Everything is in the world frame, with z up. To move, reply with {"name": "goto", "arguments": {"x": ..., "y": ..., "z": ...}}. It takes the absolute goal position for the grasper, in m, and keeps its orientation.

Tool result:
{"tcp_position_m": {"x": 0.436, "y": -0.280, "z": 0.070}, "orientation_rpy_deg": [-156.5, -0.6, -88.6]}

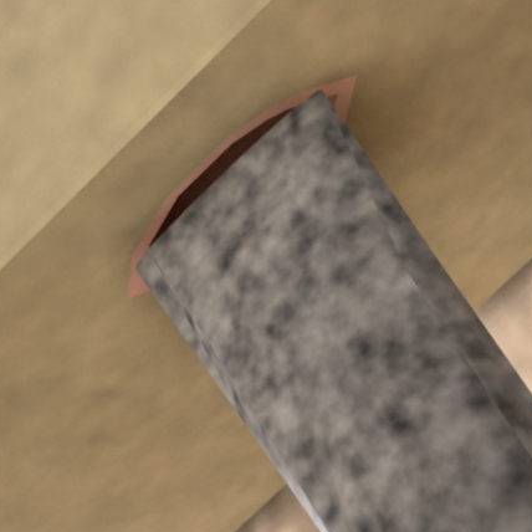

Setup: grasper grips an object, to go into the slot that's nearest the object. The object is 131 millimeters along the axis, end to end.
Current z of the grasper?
0.070 m
